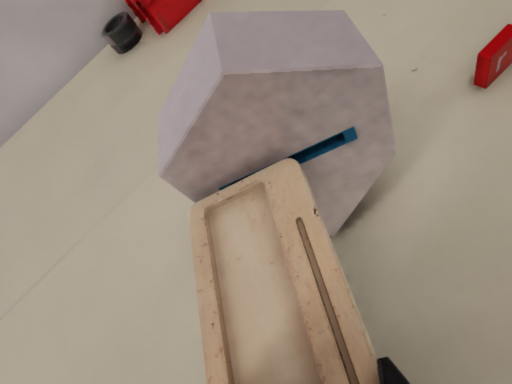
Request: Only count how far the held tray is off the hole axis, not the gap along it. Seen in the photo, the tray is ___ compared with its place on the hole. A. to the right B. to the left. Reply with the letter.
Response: B
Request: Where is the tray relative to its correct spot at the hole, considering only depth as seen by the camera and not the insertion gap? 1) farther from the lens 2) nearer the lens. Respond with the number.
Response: 1
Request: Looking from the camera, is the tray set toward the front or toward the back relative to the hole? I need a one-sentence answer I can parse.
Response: It is set toward the back.
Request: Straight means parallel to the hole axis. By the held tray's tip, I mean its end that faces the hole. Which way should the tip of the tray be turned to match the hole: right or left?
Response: Right
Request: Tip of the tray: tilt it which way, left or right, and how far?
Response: 2° to the right
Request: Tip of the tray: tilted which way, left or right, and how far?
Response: 2° to the left
